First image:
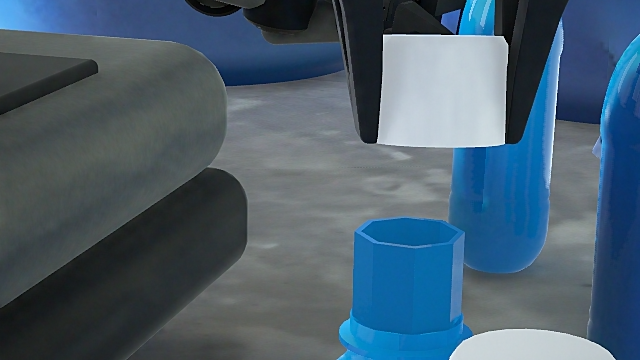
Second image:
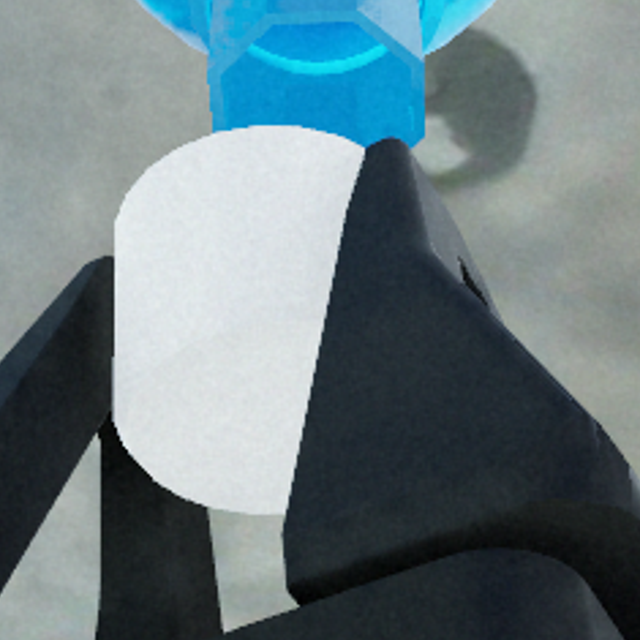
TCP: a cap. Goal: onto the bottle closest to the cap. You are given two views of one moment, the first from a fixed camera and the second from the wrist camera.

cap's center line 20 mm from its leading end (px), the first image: (439, 53)
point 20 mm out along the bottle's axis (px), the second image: (318, 212)
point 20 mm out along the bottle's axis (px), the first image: (412, 147)
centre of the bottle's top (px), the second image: (317, 104)

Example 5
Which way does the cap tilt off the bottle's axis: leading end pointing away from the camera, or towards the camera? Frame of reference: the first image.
towards
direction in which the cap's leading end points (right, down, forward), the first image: [-0.01, 0.99, 0.11]
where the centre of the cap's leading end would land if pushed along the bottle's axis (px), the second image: (270, 120)
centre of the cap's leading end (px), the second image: (266, 238)
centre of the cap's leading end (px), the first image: (437, 141)
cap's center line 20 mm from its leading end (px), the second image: (277, 390)
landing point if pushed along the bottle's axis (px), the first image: (434, 232)
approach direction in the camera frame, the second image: [-0.02, -0.62, 0.78]
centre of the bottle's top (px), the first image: (409, 231)

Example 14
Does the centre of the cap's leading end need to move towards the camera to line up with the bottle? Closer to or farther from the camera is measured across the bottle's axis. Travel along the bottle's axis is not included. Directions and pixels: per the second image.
yes
